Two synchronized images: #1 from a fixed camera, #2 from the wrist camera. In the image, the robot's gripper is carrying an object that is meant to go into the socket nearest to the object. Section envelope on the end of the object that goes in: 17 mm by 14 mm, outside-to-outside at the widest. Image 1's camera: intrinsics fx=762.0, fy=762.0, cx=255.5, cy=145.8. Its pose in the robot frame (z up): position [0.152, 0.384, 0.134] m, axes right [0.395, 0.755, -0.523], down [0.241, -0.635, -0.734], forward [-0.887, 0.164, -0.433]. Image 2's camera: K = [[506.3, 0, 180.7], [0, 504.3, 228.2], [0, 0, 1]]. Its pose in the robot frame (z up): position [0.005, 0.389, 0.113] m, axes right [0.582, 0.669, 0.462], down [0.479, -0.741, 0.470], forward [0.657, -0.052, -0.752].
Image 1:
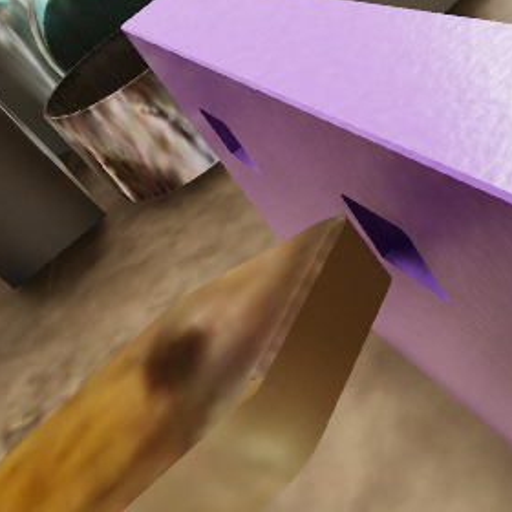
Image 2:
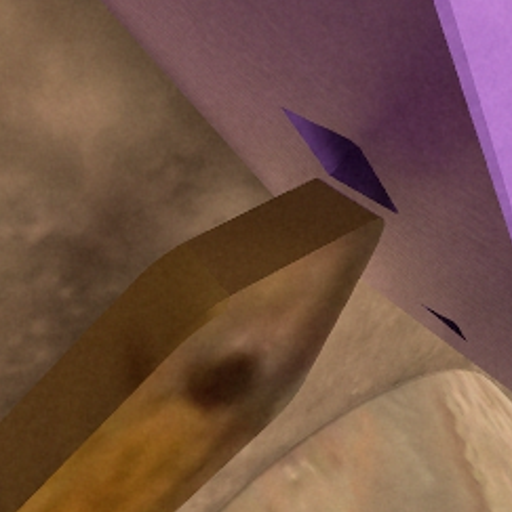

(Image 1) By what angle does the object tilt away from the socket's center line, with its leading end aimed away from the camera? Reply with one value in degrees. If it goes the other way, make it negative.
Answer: -1
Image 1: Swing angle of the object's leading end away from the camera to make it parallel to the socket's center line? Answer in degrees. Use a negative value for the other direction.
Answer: +1
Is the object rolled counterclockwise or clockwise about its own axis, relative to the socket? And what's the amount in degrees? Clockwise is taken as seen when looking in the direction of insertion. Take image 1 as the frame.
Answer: counterclockwise, 1 deg
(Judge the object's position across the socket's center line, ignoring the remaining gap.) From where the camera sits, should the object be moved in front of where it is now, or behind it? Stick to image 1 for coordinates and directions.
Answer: behind
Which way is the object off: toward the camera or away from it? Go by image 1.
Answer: Toward the camera, 4 mm.
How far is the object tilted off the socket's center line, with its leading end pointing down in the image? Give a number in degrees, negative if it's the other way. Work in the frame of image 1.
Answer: -2
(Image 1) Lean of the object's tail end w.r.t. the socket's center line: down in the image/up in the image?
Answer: down
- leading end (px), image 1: (367, 243)
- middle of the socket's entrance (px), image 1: (392, 246)
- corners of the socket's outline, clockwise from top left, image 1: (337, 190), (405, 231), (453, 306), (382, 257)
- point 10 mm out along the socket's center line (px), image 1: (343, 290)
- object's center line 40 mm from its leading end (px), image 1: (157, 444)
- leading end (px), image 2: (353, 199)
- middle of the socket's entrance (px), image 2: (340, 161)
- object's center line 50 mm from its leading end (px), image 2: (116, 440)
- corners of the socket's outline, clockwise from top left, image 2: (280, 106), (357, 142), (401, 216), (329, 175)
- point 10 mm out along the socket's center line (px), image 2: (294, 212)
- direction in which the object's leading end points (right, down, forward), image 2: [0.68, -0.73, -0.08]
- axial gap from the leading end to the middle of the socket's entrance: 3 mm
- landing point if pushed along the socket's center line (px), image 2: (369, 181)
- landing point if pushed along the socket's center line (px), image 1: (384, 227)
